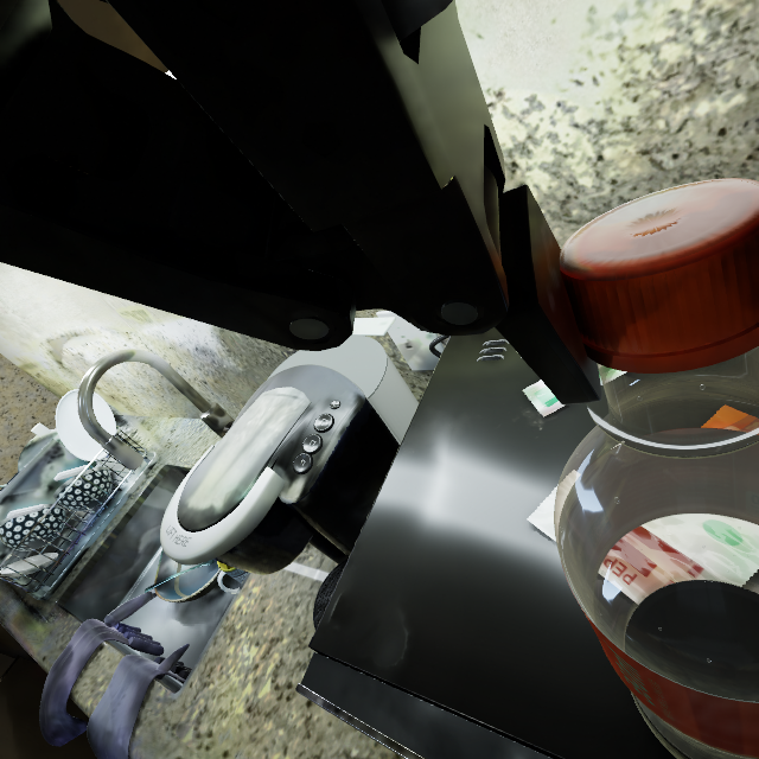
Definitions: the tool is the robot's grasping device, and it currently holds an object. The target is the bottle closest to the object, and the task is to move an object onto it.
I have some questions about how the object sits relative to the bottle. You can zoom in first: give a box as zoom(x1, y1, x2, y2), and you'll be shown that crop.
zoom(429, 140, 759, 470)
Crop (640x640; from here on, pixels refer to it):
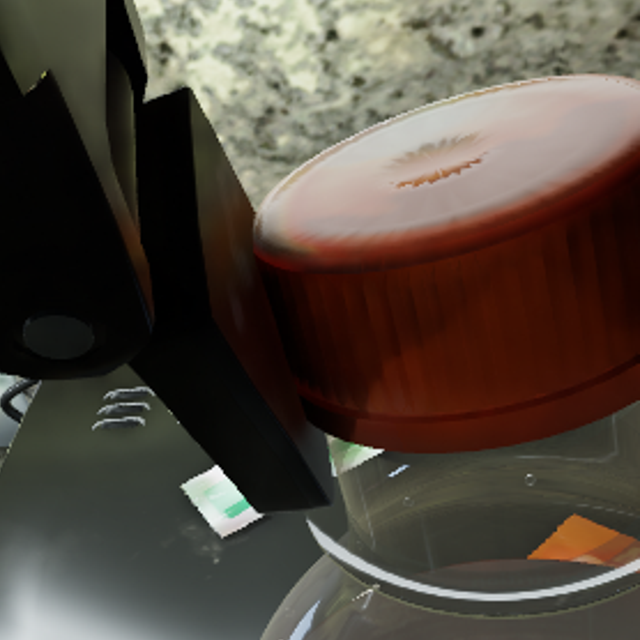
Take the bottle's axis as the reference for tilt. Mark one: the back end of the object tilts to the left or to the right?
left
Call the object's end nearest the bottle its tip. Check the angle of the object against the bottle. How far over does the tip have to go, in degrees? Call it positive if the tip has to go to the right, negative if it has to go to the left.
-2.3°
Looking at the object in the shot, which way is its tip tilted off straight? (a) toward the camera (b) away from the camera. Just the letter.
a
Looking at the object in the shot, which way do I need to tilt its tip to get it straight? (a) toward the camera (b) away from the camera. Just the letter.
b
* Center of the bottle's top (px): (486, 464)
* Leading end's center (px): (474, 344)
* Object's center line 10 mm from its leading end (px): (452, 240)
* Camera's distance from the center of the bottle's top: 10.2 cm
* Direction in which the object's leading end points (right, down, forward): [0.45, 0.77, 0.44]
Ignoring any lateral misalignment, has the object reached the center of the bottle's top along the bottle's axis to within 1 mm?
No
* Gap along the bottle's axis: 1.48 cm
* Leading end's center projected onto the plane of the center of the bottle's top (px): (492, 463)
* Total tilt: 8.9°
